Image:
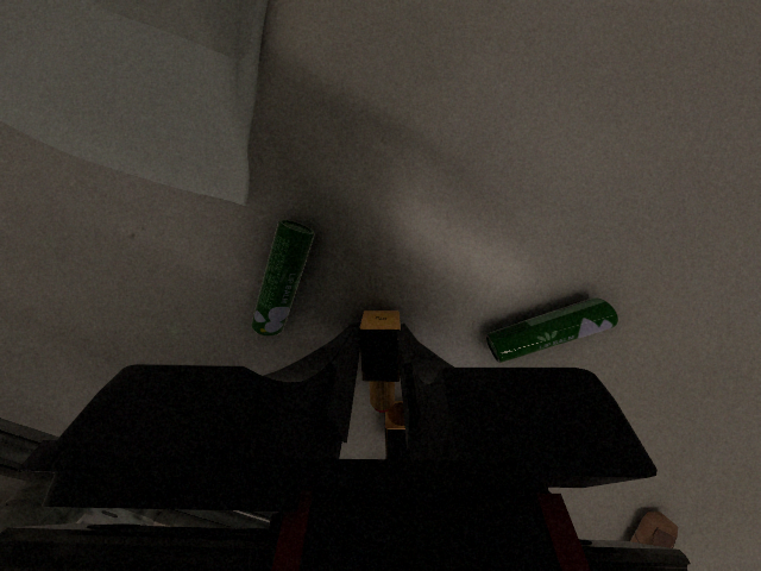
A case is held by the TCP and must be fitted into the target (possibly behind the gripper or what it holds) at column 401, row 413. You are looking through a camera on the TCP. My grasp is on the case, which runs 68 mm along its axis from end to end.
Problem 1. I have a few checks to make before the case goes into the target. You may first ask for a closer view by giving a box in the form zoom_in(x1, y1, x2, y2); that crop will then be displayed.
zoom_in(310, 320, 450, 460)
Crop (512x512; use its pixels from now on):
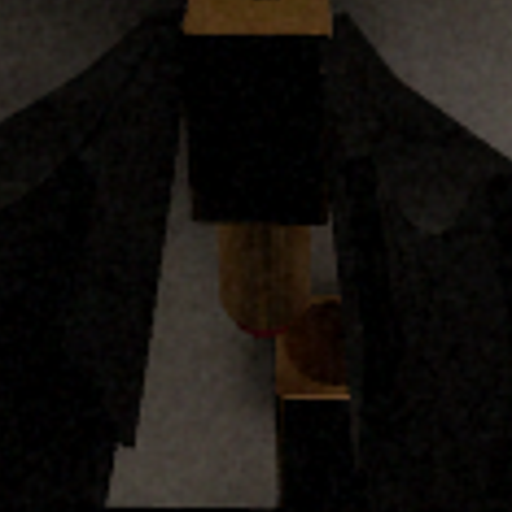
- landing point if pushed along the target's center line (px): (266, 350)
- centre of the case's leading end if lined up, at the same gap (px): (334, 302)
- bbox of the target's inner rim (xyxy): [284, 301, 384, 385]
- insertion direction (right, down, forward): [0.02, 0.94, 0.34]

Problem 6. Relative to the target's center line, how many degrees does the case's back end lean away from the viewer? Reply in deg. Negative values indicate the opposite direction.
-0.7

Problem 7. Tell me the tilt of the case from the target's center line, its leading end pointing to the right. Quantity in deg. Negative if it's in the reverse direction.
-0.5

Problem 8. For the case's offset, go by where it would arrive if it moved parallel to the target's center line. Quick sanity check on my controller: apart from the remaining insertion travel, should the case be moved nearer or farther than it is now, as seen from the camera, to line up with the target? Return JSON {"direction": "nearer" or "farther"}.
{"direction": "farther"}
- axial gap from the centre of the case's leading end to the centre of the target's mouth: 9.8 mm
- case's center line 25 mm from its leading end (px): (263, 207)
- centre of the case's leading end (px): (265, 311)

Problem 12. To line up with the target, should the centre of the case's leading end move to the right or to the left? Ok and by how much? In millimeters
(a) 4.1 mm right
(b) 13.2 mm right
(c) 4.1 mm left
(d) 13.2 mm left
b
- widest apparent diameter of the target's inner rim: 100 px
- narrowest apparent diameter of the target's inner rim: 84 px
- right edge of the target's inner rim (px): (384, 341)
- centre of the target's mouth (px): (334, 341)
